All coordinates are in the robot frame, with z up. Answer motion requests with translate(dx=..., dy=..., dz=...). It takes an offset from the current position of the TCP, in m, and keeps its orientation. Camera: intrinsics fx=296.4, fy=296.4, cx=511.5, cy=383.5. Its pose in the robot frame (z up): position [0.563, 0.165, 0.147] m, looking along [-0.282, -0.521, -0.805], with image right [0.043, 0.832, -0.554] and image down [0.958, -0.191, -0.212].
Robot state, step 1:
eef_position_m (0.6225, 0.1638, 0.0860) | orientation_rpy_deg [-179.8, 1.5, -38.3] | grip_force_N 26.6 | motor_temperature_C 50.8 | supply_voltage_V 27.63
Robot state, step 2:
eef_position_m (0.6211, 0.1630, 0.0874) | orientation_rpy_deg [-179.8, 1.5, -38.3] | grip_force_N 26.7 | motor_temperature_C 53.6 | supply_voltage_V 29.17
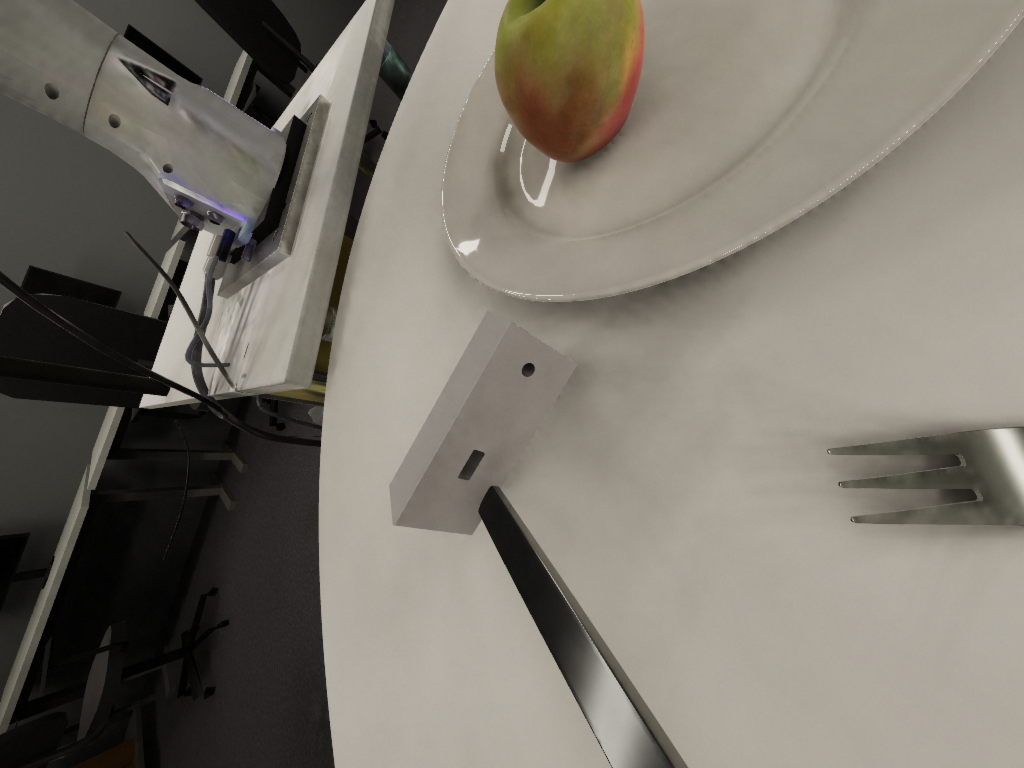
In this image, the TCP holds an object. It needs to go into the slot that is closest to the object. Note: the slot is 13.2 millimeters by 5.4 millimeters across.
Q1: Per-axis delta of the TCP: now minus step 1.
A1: (-0.0014, -0.0008, 0.0014)
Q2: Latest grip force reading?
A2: 26.7 N
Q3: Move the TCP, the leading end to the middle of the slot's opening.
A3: translate(dx=-0.0112, dy=-0.0107, dz=-0.0041)
